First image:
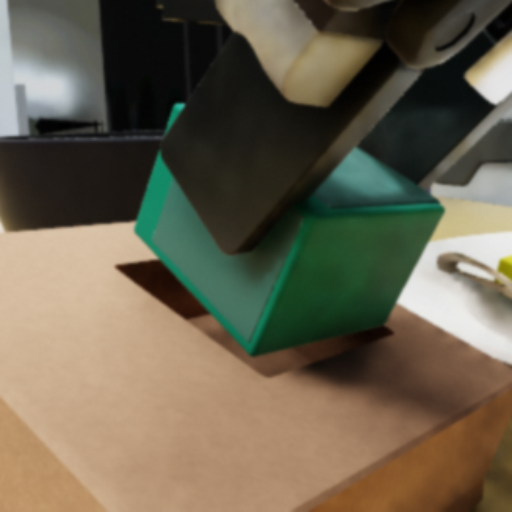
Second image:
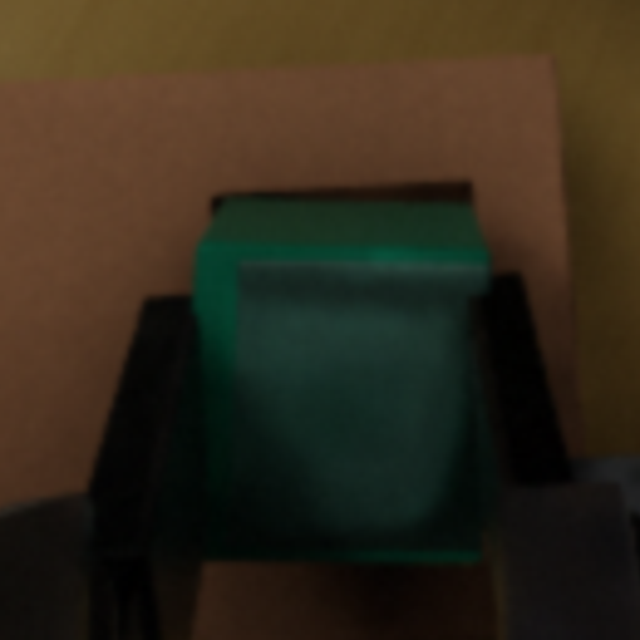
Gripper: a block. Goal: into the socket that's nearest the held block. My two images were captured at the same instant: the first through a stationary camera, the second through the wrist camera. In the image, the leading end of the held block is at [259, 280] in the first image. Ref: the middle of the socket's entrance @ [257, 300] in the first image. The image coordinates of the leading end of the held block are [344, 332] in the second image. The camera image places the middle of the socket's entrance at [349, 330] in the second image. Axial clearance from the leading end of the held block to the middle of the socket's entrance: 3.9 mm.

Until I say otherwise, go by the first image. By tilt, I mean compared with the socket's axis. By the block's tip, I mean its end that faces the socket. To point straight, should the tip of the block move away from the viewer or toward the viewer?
toward
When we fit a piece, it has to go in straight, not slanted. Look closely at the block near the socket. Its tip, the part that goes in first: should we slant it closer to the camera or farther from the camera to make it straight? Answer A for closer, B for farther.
A
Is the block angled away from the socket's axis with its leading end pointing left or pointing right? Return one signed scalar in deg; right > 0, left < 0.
-6
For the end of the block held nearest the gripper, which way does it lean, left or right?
right
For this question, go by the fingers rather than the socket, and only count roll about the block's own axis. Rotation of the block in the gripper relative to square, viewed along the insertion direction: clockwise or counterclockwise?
Clockwise
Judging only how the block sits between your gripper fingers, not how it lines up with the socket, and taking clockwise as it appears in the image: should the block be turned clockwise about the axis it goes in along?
No
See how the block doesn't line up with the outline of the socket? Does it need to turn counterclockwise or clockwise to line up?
counterclockwise
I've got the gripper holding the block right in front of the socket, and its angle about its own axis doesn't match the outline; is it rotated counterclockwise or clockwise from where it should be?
It's rotated 5° clockwise from where it should be.
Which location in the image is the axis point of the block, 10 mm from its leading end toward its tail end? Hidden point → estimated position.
[279, 232]
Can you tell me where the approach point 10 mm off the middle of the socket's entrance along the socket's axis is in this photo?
[272, 249]
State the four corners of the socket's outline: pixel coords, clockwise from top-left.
[111, 265], [251, 246], [397, 333], [266, 379]
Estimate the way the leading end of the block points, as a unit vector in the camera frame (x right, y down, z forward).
[-0.35, 0.84, 0.42]
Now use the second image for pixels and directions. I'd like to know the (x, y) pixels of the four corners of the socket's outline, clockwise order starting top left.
[209, 195], [475, 179], [492, 469], [214, 490]
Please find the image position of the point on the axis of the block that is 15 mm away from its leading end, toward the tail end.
[341, 372]
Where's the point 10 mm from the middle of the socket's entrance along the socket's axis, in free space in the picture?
[349, 343]
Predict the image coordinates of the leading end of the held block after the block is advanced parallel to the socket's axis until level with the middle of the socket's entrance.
[344, 327]
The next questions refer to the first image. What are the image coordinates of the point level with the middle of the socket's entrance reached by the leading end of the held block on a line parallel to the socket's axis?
[253, 299]
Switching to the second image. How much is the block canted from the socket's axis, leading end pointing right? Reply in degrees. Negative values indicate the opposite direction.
1
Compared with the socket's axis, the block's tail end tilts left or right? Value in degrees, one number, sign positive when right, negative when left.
-1
